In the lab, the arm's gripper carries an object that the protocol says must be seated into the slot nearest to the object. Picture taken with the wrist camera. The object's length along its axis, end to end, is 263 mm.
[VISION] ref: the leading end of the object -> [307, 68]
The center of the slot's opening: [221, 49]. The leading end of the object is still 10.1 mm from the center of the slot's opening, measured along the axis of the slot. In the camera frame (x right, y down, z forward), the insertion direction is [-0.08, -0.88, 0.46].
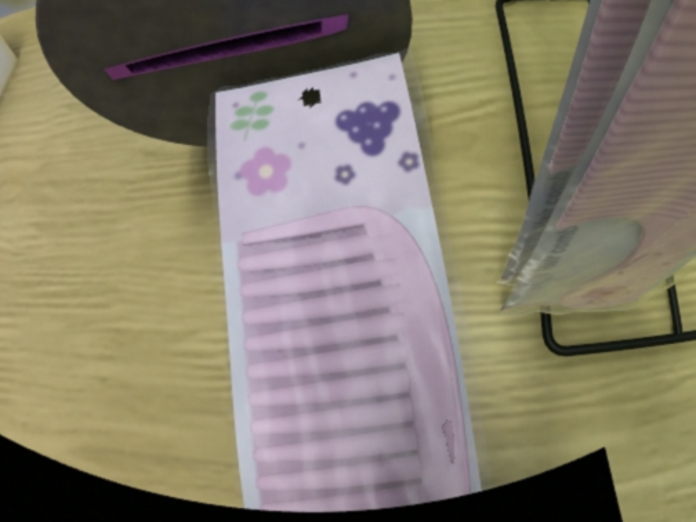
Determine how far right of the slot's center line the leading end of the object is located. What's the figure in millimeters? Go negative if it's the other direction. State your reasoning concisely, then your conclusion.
Leading end at [307, 68], slot at [221, 49]
Gap along the axis ≈ 10.1 mm
Pushed straight in, it lands at [305, 43]
Its miss has a component of 84.2 px right
Scale that way ≈ 3.16 px/mm
Offset = 84.2 / 3.16 = 26.6 mm
Answer: 26.6
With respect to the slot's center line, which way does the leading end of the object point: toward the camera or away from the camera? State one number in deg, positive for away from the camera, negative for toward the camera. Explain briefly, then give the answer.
If it were straight, the object would be seen about 50° from end-on
It's seen about 53° from end-on
Its rear end leans 53 - 50 = 3° away from the camera, so its leading end points toward the camera
Answer: -3
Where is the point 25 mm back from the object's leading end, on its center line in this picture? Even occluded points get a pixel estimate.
[316, 138]
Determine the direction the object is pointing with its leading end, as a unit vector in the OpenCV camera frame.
[-0.14, -0.90, 0.41]
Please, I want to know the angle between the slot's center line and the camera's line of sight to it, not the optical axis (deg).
48
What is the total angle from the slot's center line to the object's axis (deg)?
4
